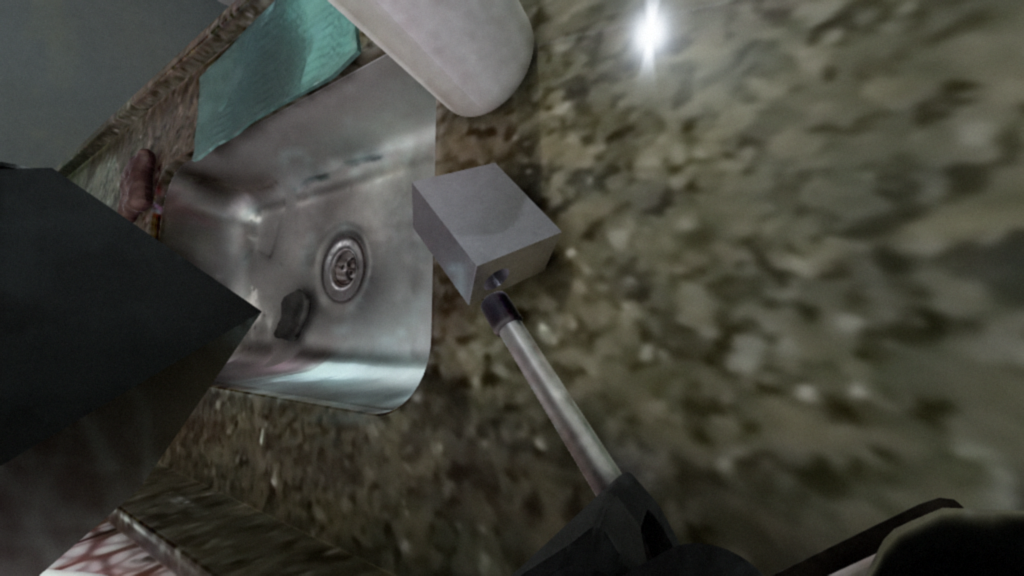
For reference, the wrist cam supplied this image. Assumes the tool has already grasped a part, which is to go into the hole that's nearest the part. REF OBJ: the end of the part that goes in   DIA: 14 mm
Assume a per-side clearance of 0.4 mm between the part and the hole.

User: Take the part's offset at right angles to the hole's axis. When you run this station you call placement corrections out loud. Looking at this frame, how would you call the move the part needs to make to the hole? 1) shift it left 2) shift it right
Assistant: 2

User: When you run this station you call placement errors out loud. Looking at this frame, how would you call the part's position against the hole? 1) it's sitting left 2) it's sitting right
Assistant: 1

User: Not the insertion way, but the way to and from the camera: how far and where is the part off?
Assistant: 2.9 mm too close to the camera

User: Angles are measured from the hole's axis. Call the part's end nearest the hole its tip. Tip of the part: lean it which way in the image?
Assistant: Left

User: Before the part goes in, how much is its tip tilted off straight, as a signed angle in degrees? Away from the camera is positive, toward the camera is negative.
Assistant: +11°
